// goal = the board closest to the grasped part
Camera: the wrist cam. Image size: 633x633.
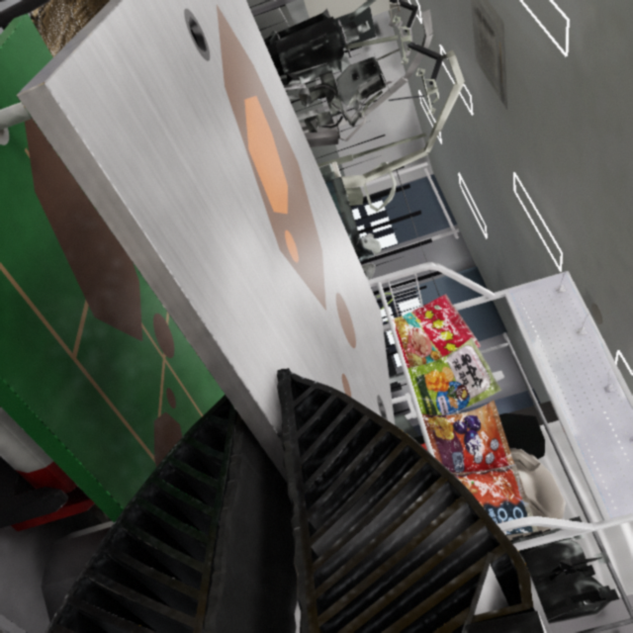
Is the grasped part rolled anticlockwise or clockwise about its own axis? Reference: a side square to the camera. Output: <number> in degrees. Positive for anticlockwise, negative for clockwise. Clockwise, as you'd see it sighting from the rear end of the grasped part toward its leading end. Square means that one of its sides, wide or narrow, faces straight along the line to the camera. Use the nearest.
32
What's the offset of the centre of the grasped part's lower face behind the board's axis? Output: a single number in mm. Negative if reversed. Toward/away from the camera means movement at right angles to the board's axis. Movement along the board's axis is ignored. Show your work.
Leading end at [295, 267], board at [131, 324]
Gap along the axis ≈ 44.0 mm
Pushed straight on, it lands at [130, 321]
Its miss has a component of 0.2 px away from the viewer
Scale that way ≈ 1.48 px/mm
Offset = 0.2 / 1.48 = 0.1 mm
Answer: 0.1
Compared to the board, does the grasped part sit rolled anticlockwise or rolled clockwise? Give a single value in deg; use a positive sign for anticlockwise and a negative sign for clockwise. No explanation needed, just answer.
-3
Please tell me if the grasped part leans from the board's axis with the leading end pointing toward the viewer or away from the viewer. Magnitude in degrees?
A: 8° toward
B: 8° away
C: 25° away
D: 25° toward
B
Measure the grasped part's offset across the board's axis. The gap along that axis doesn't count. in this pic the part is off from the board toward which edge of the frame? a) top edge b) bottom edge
a
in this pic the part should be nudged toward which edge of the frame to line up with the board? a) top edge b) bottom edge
b
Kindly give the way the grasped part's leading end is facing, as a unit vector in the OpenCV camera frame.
[-0.93, 0.29, 0.24]
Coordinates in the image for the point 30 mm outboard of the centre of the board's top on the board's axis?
[242, 287]
